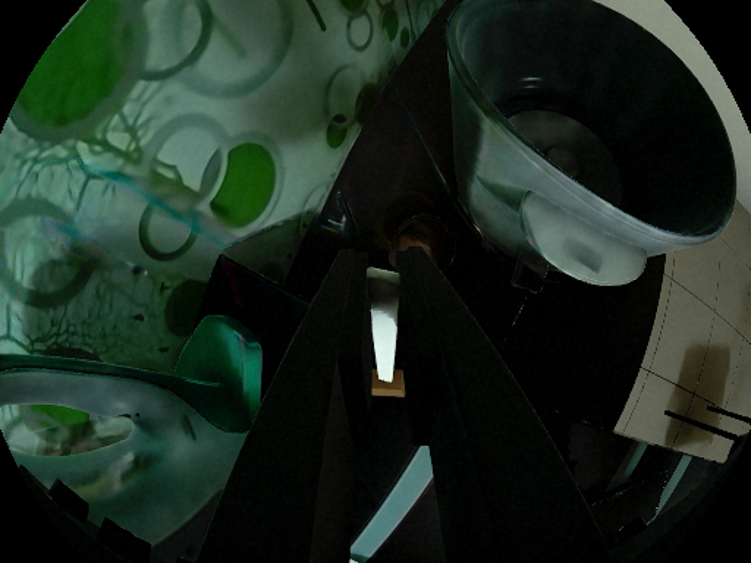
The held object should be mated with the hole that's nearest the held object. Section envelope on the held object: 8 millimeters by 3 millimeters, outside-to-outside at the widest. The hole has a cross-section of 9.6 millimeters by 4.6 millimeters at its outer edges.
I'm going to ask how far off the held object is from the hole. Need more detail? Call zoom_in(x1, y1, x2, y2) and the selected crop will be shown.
zoom_in(320, 280, 470, 430)
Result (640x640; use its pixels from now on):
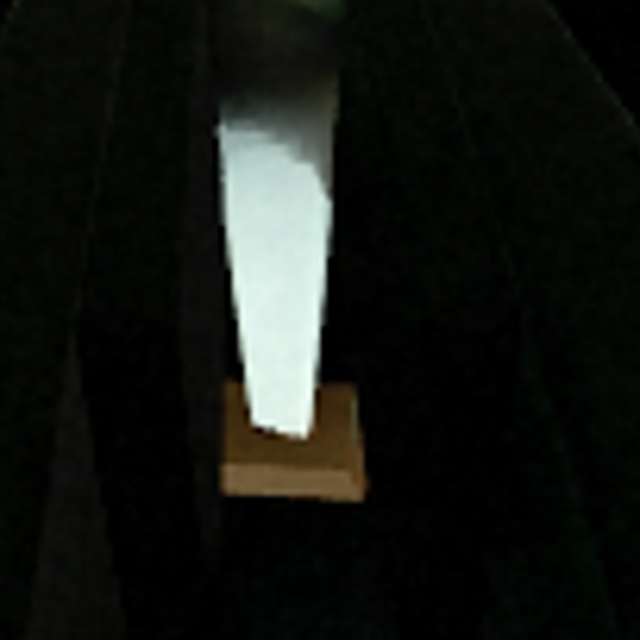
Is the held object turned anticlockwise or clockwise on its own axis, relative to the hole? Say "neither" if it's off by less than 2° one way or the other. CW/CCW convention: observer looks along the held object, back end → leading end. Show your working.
Across its leading end, its midline runs from (251, 412) to (309, 427)
Matched to the hole, that would run from (250, 417) to (310, 422)
So it's rolled about 11° clockwise
Answer: Clockwise
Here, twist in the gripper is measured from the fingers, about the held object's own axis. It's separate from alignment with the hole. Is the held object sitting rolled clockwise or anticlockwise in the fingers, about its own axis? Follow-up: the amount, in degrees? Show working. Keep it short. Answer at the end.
Across its leading end, its midline runs from (251, 412) to (309, 427)
Square in the fingers, that would run from (250, 421) to (310, 418)
So it's rolled about 18° clockwise
Answer: Clockwise, 18°
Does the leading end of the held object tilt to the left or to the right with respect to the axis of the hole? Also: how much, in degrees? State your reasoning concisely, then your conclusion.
Leading end at (280, 419)
50 mm back along its center line: (278, 314)
If it were straight, that would be at (214, 318)
The difference has a component of 64.2 px to the right
At about 10.53 px/mm, that's 64.2 / 10.53 = 6.1 mm
Its back end leans asin(6.1 / 50) = 7° that way, so its leading end points to the left
Answer: Left, 7°
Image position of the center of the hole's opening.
(285, 420)
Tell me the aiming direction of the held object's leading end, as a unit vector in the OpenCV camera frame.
[0.04, 0.52, 0.85]
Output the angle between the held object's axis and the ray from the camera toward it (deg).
11°
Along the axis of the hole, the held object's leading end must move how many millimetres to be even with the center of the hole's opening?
Unclear when looking along the axis: about 0 to 7 mm. A look from the side would settle it.
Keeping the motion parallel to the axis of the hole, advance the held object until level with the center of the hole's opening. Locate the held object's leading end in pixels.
(283, 423)
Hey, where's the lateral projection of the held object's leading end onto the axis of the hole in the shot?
(283, 417)
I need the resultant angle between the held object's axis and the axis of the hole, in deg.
7°
